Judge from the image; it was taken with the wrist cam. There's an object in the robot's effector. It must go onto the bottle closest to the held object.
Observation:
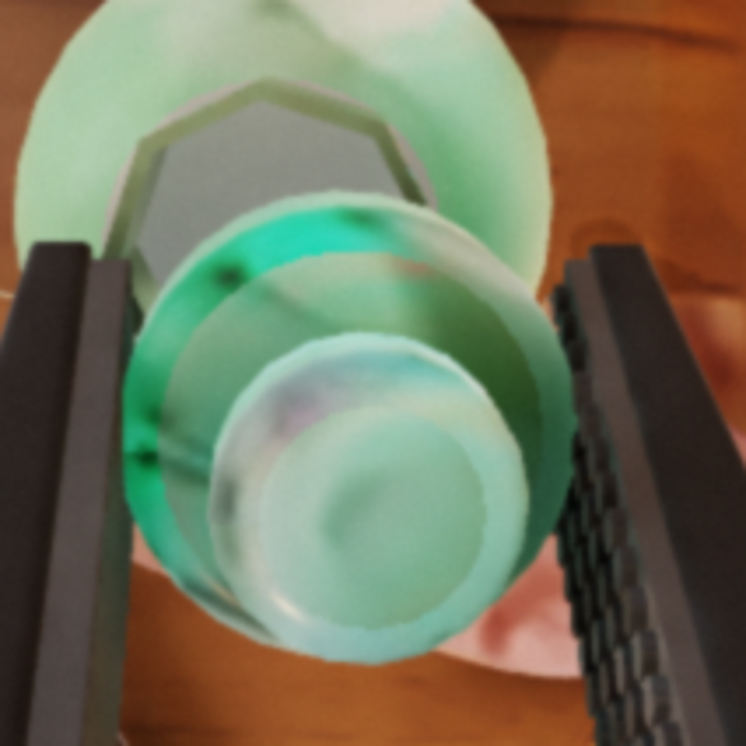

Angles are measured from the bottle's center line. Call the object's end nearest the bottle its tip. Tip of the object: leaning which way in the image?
Left
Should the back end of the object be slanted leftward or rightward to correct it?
It should be slanted leftward.
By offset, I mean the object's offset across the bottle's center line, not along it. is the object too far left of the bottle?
no
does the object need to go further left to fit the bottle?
yes
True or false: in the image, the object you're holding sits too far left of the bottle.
False
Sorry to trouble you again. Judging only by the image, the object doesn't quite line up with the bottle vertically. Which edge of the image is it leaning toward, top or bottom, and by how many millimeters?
Bottom, 11.2 mm
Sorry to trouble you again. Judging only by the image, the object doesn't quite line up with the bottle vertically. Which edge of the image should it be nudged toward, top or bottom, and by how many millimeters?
Top, 11.2 mm
